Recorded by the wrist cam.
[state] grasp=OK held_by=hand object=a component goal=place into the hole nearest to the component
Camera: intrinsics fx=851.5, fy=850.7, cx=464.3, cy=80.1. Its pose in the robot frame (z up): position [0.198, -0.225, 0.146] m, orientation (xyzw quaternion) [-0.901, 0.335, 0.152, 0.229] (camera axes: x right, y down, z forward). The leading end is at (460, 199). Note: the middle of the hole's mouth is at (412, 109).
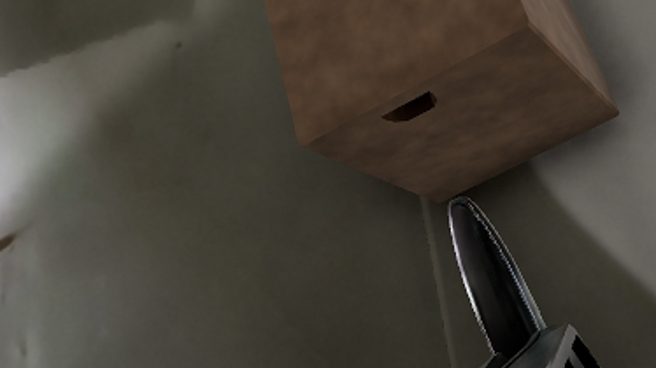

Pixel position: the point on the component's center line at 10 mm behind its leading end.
(491, 270)
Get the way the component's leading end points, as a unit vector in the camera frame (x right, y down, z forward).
[-0.39, -0.85, 0.34]
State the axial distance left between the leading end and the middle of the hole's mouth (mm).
19.2
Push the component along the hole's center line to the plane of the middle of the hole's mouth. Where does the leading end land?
(420, 77)
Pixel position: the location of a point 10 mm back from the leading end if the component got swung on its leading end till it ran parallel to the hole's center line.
(484, 271)
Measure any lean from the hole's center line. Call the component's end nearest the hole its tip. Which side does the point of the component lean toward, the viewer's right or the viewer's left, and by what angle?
The viewer's left, 5°
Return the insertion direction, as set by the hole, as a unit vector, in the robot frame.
[0.29, 0.96, 0.00]
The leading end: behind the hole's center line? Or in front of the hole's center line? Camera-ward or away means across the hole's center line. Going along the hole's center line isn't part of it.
In front
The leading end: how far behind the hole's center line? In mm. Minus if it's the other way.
-8.8
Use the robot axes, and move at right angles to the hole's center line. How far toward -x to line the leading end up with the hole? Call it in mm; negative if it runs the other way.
+5.2
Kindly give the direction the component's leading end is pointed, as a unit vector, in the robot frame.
[0.25, 0.96, 0.15]
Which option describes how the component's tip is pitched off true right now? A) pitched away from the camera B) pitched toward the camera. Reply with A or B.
B
